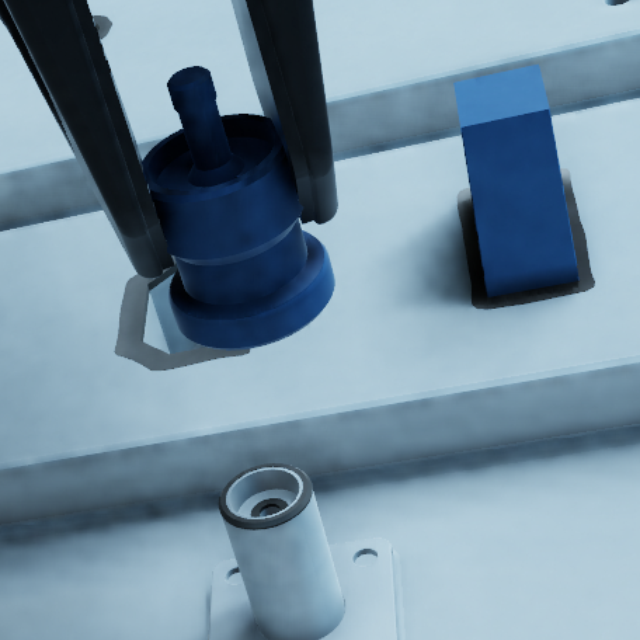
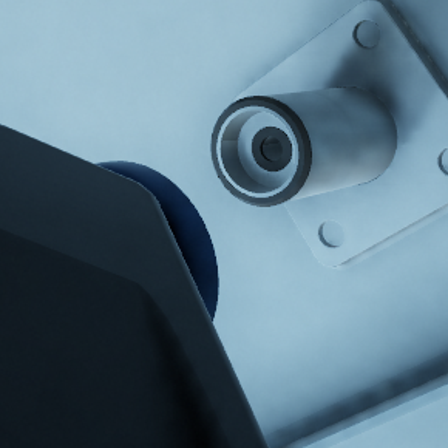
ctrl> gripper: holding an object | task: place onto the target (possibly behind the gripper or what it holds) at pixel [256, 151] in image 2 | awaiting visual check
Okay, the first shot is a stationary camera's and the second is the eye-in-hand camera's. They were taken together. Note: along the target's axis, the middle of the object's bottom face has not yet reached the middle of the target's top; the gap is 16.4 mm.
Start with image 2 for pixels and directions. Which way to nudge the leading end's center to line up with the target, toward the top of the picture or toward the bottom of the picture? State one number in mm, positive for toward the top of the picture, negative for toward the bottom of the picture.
+5.7

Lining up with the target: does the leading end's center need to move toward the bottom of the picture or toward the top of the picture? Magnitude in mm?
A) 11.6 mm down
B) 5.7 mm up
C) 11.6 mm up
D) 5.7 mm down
B
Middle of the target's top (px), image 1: (264, 492)
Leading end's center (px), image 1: (255, 302)
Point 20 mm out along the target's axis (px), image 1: (208, 308)
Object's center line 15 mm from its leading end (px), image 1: (209, 149)
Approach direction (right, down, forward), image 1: [0.30, 0.76, 0.58]
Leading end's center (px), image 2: (130, 266)
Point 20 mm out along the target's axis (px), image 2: (87, 181)
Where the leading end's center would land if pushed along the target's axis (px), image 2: (262, 229)
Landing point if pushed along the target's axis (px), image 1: (297, 450)

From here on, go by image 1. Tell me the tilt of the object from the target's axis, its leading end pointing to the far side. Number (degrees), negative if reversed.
0

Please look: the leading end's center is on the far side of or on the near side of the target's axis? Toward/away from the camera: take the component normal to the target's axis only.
Far side

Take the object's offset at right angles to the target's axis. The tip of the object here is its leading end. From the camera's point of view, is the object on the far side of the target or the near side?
The far side
